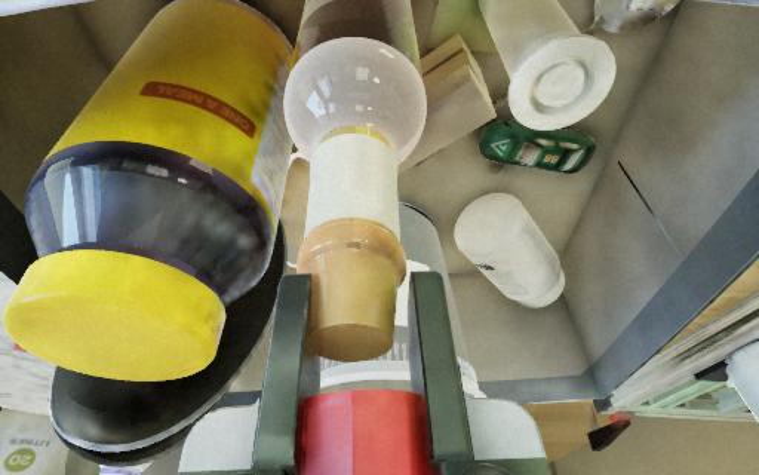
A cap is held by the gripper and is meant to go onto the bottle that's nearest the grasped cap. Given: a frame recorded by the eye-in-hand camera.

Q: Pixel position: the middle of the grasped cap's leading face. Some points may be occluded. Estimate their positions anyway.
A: (364, 401)
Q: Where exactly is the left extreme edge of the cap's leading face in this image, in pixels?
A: (302, 402)
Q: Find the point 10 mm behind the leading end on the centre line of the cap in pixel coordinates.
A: (364, 459)
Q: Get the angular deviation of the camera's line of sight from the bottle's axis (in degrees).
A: 64°
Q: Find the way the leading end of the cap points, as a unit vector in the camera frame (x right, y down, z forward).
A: [-0.03, -0.86, 0.51]
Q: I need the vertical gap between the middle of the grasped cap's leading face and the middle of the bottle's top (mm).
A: 12 mm
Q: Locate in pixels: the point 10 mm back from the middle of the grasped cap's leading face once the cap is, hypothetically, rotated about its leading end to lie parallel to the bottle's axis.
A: (364, 458)
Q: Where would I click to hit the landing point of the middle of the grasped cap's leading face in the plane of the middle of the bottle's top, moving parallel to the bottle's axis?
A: (364, 345)
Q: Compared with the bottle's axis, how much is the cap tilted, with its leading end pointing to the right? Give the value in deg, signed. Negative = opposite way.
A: -1
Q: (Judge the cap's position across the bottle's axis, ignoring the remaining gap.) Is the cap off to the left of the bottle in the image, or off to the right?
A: It's off to the right.
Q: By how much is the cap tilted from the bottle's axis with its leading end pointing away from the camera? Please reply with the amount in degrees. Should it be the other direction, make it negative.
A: -9
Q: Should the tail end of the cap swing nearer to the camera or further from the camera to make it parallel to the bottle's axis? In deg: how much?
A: nearer, 9°
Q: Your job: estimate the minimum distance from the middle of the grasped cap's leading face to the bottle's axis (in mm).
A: 3 mm
